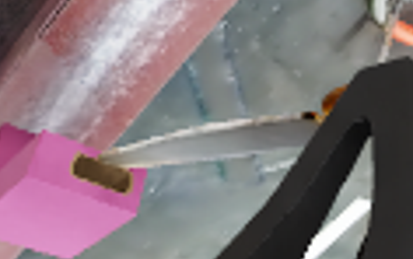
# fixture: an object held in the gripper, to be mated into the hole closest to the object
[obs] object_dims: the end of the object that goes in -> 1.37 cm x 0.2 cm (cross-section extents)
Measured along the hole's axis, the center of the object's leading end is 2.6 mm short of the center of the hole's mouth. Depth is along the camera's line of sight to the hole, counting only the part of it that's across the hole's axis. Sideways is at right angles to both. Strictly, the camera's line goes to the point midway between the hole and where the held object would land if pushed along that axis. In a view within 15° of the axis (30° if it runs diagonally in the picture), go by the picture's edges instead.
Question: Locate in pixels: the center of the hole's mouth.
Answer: (102, 174)

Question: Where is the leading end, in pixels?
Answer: (104, 161)

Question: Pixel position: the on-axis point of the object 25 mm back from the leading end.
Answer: (144, 154)

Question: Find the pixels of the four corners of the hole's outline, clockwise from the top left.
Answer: (77, 153), (132, 174), (127, 194), (70, 174)

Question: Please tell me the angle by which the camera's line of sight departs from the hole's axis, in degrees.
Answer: 34

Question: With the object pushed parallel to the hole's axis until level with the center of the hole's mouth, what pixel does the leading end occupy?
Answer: (100, 164)

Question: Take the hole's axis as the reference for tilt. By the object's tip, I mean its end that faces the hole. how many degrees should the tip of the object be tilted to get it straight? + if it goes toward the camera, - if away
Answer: +10°

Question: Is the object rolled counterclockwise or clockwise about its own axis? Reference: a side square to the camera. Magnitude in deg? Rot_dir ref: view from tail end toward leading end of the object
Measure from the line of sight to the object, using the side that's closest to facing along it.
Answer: 33° clockwise

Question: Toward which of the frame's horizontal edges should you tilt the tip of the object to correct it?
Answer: Toward the bottom edge

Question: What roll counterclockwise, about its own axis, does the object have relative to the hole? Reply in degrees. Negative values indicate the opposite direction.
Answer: -1
